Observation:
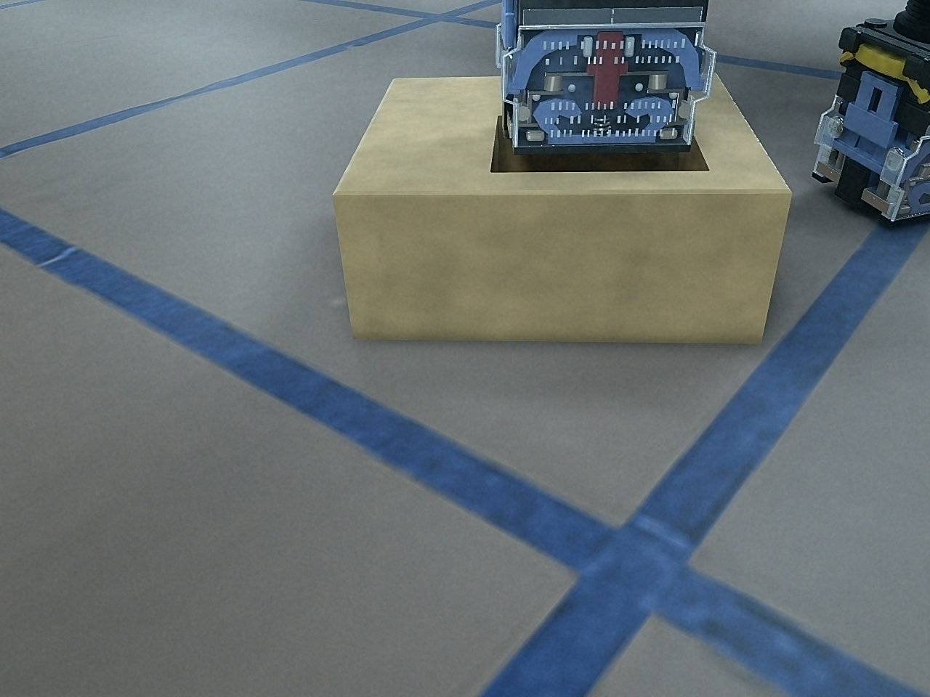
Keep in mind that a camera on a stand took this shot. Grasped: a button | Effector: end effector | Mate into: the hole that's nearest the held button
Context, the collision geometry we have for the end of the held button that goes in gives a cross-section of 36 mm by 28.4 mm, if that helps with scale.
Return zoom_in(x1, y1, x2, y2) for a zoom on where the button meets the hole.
zoom_in(320, 0, 710, 390)
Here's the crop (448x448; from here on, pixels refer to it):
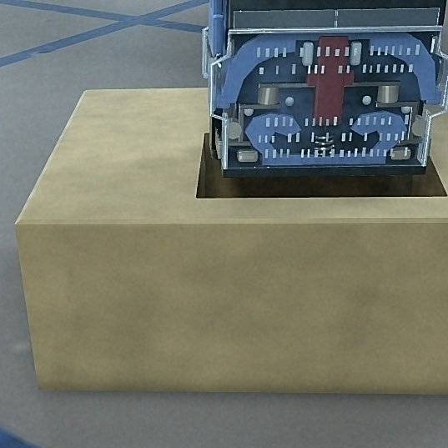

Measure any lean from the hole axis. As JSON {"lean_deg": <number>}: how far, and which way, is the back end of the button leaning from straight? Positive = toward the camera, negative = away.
{"lean_deg": -3}

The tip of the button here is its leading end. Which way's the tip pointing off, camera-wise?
Toward the camera.

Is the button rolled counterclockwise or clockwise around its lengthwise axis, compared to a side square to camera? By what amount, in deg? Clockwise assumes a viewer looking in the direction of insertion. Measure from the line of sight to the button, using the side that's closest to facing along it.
9° counterclockwise

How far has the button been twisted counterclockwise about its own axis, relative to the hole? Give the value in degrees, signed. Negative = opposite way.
5

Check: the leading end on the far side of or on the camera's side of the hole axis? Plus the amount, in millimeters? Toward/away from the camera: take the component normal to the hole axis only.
0.1 mm to the camera's side
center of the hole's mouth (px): (314, 161)
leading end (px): (311, 150)
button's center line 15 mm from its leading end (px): (317, 57)
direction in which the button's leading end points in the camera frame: [0.01, 0.85, 0.53]
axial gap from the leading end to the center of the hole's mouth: 2.0 mm
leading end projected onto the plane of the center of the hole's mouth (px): (310, 162)
